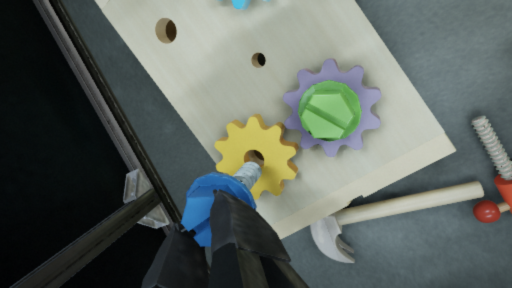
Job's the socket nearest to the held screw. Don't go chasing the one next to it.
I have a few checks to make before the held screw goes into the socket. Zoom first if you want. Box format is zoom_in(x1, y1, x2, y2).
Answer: zoom_in(220, 110, 320, 210)
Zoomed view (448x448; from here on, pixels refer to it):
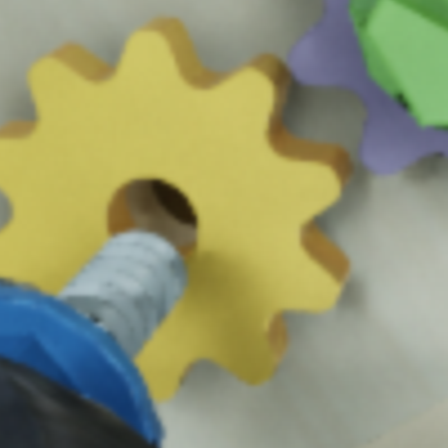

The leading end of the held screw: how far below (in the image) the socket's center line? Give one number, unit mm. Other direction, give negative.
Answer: -1

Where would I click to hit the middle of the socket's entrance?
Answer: (151,223)

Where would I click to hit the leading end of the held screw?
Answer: (150,269)

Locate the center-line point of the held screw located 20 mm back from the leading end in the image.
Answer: (95,335)

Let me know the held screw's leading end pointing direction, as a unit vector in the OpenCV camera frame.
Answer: [0.31, -0.31, 0.90]

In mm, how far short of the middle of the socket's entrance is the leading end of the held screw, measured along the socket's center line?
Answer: 17 mm

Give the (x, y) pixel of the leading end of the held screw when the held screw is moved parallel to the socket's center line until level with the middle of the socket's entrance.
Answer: (188,223)
